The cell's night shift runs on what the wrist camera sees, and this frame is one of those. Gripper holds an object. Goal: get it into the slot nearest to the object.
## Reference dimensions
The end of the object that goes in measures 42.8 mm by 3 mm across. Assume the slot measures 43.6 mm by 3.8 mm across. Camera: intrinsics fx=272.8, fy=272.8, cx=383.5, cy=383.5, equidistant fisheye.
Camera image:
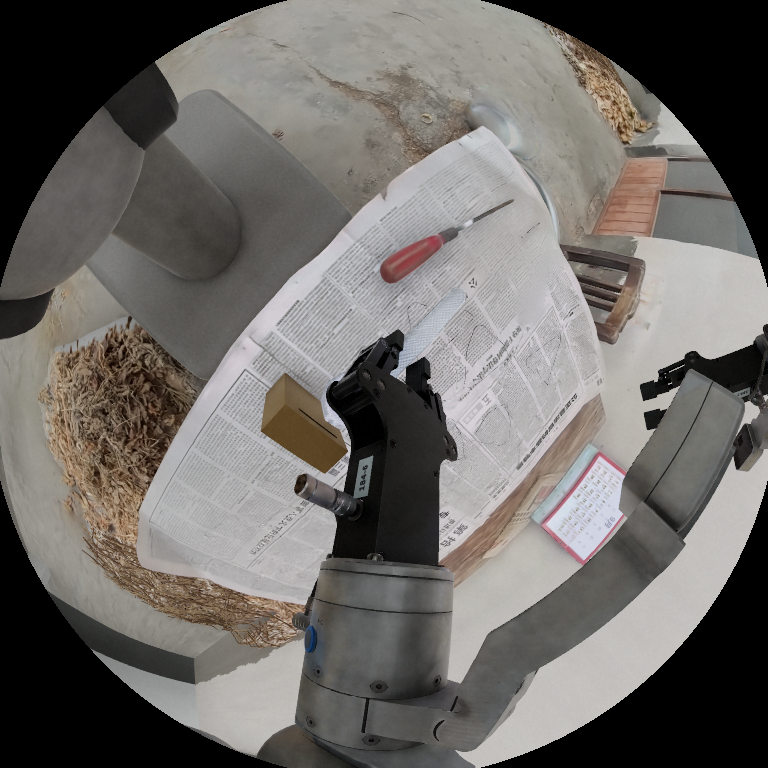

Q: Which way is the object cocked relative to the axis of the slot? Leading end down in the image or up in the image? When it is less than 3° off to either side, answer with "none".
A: none

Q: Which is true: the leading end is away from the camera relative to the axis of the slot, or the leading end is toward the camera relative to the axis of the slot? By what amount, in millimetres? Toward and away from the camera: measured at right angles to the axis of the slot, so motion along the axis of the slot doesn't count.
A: Unclear from this view: probably between 13.0 mm toward and 0.0 mm. I'd look again from closer, or from another side.

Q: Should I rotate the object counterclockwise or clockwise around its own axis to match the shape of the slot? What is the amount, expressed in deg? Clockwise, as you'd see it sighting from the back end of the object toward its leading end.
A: counterclockwise, 1°

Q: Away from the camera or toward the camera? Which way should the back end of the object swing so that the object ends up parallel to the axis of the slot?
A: away

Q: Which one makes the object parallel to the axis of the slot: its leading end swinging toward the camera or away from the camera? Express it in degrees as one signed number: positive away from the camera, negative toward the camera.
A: -6

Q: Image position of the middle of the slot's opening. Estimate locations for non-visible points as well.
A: (318, 423)

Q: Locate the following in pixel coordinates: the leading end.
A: (330, 424)

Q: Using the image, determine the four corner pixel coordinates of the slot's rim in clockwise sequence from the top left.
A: (298, 407), (336, 436), (337, 439), (298, 409)

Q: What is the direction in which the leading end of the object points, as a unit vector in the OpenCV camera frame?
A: [-0.71, 0.70, 0.12]

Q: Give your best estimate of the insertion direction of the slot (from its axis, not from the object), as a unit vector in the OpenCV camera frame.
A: [-0.71, 0.71, 0.02]

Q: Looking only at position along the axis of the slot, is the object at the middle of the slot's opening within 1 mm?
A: no

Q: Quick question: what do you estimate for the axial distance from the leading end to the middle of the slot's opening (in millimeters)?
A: 9.3 mm

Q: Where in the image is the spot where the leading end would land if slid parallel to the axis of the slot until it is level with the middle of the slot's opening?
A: (323, 432)
